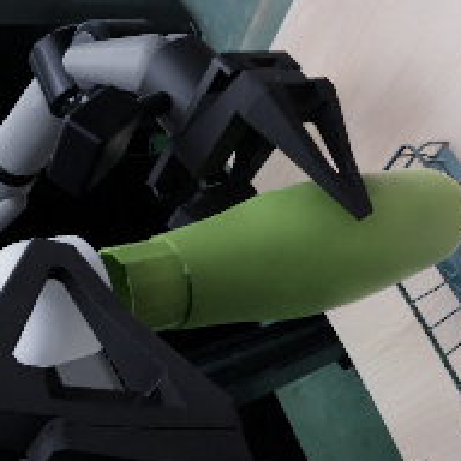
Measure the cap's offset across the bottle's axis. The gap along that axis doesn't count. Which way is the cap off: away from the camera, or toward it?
toward
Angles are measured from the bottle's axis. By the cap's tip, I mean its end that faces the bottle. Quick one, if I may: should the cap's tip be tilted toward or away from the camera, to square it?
Toward
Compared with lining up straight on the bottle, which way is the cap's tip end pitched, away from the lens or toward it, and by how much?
Away from the lens, 14°
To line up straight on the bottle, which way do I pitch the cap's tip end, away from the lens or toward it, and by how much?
Toward the lens, 14°
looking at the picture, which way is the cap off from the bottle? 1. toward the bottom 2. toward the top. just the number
2
